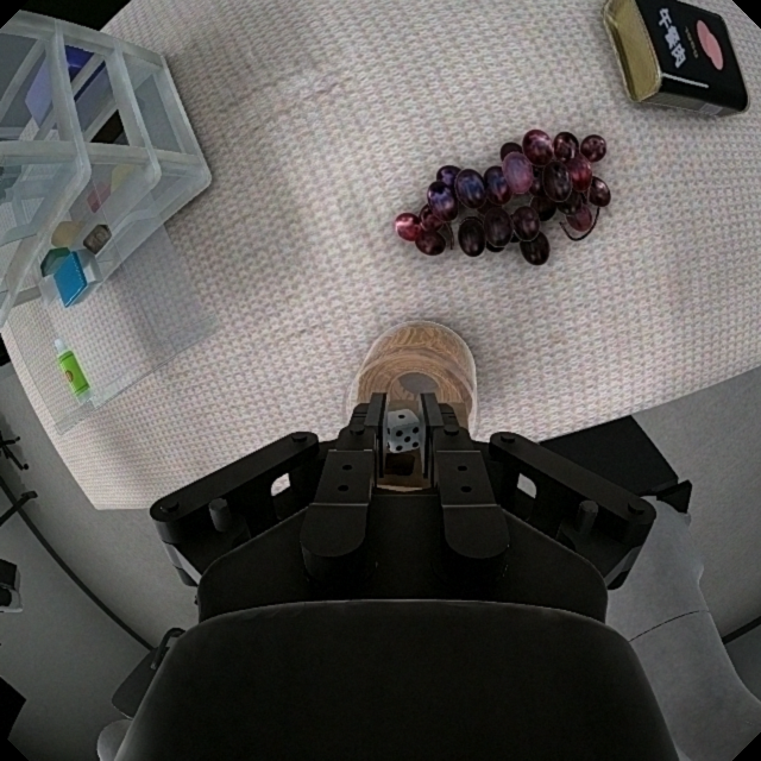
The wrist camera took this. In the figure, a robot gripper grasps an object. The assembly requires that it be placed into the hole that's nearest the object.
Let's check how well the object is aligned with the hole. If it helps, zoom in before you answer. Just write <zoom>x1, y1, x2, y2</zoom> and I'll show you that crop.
<zoom>360, 370, 480, 490</zoom>
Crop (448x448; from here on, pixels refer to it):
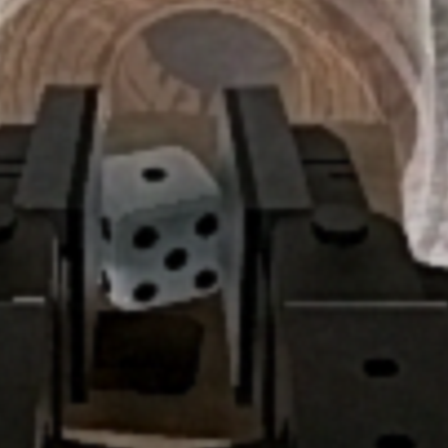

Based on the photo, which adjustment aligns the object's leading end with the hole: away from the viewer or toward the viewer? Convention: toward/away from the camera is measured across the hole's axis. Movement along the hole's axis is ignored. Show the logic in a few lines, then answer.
Leading end at [153, 277], hole at [135, 351]
Gap along the axis ≈ 4.5 mm
Pushed straight in, it lands at [153, 306]
Its miss has a component of 45.0 px away from the viewer
Scale that way ≈ 4.71 px/mm
Offset = 45.0 / 4.71 = 9.6 mm
Answer: Toward

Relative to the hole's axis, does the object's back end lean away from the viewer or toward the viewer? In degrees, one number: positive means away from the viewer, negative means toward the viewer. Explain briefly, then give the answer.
If it were straight, the object would be seen about 56° from end-on
It's seen about 55° from end-on
Its back end leans 56 - 55 = 1° toward the viewer, so its leading end points away from the viewer
Answer: -1

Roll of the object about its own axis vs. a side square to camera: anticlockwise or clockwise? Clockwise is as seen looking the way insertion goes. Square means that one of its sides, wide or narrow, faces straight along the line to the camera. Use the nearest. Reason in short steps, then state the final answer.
Across its leading end, its midline runs from [99, 288] to [205, 266]
Square to the camera, that would run from [96, 277] to [210, 277]
So it's rolled about 21° anticlockwise
Answer: Anticlockwise

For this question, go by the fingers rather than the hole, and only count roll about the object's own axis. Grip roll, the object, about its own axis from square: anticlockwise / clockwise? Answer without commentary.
Anticlockwise

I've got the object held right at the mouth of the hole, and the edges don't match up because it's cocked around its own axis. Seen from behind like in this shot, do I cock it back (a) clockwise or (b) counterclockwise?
a

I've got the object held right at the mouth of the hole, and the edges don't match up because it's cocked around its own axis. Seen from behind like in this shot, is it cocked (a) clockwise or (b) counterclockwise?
b

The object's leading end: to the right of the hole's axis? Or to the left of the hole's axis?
Right

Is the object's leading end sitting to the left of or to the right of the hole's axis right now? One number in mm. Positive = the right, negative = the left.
+2.3
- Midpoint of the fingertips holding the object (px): [161, 184]
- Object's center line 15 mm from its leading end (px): [154, 176]
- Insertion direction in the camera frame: [0.03, 0.91, 0.41]
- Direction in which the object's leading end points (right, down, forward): [0.02, 0.91, 0.42]
